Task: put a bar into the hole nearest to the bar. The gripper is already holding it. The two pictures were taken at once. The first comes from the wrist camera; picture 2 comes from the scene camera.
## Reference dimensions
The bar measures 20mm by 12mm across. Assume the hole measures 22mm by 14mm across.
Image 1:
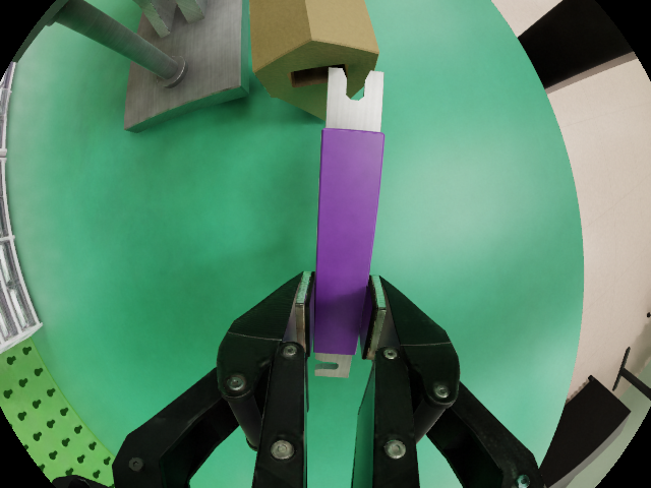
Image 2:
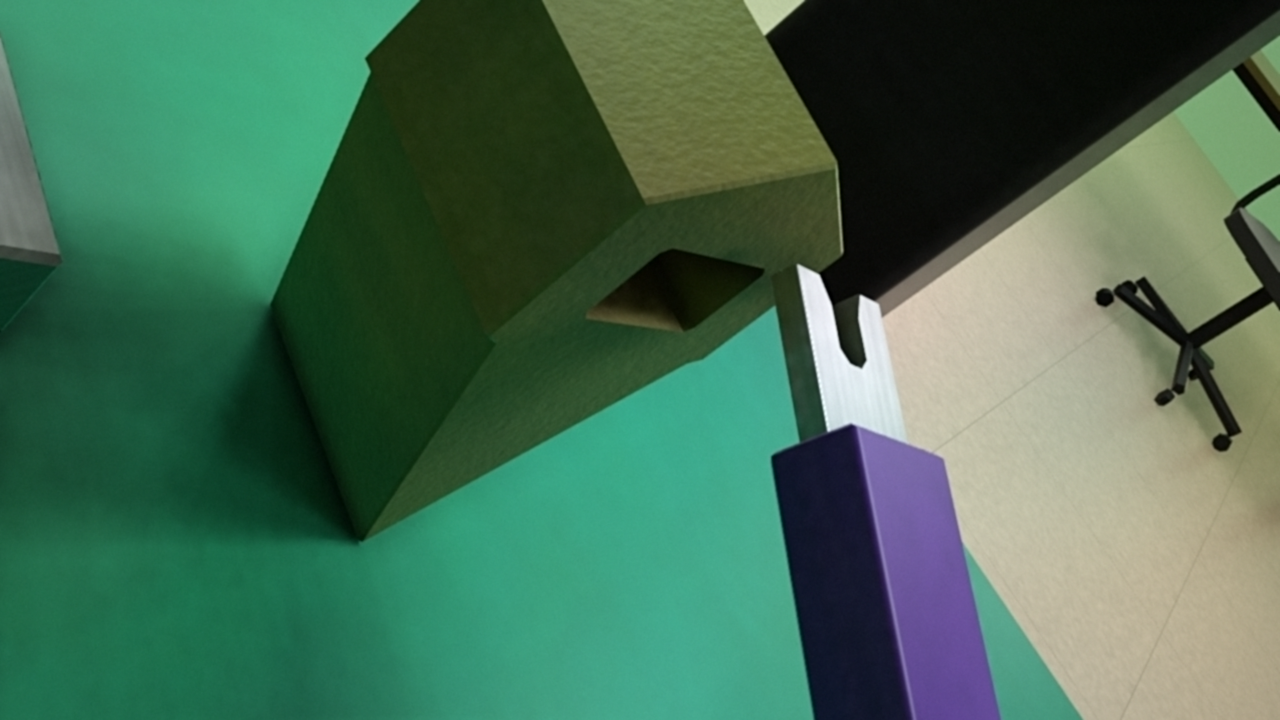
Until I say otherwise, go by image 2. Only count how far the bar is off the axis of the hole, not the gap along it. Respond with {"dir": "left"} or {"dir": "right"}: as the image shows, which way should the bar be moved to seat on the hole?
{"dir": "left"}
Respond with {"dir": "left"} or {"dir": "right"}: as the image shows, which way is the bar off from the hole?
{"dir": "right"}
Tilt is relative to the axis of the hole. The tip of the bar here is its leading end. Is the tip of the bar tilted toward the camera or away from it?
away
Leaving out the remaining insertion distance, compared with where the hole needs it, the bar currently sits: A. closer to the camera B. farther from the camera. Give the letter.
B
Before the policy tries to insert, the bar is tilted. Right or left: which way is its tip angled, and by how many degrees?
Right, 16 degrees
